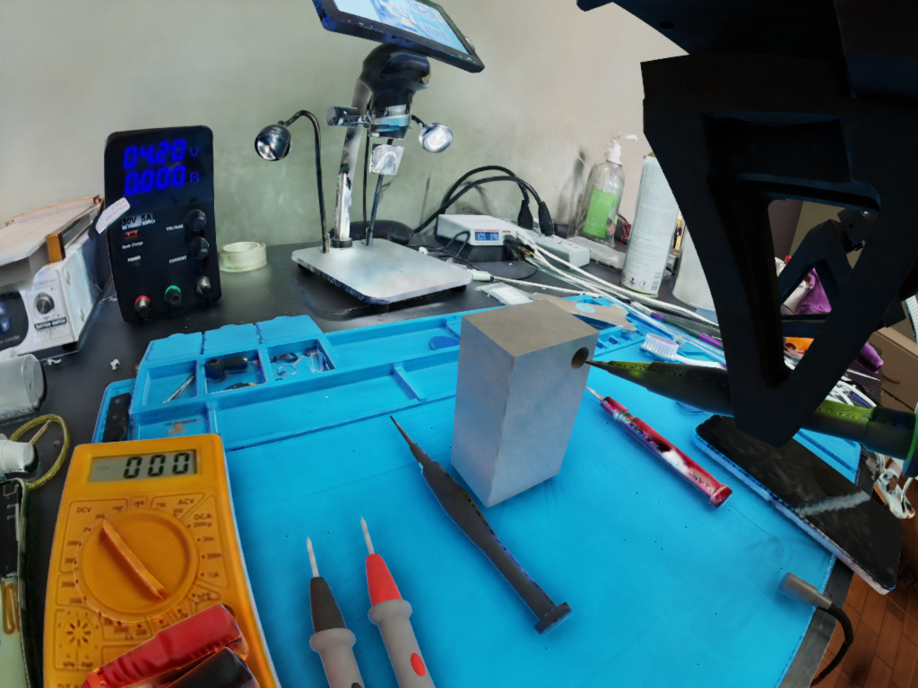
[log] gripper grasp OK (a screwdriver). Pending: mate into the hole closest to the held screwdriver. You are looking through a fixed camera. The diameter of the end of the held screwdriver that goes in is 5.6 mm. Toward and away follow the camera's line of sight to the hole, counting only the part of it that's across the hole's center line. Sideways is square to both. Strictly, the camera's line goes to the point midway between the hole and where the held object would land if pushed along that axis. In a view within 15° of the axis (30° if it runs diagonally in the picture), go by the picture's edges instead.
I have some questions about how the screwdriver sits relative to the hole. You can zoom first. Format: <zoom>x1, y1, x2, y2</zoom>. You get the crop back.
<zoom>540, 310, 660, 430</zoom>
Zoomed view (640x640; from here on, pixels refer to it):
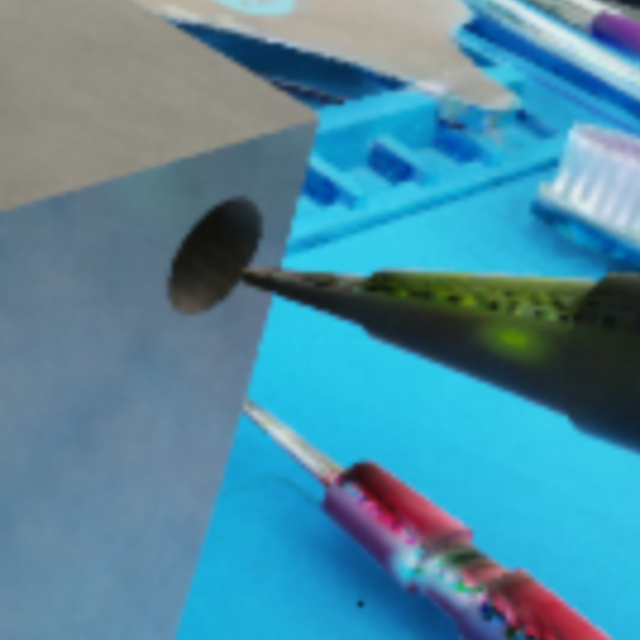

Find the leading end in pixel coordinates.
(246, 274)

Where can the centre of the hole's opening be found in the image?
(215, 256)

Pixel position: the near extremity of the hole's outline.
(185, 235)

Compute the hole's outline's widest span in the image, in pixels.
133 px

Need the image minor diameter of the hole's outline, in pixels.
69 px

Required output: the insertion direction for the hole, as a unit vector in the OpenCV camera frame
[-0.51, -0.46, 0.73]

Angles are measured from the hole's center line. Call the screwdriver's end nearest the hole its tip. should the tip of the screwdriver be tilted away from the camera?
no

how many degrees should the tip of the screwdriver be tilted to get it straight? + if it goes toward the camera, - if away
+11°

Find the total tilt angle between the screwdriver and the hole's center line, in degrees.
20°
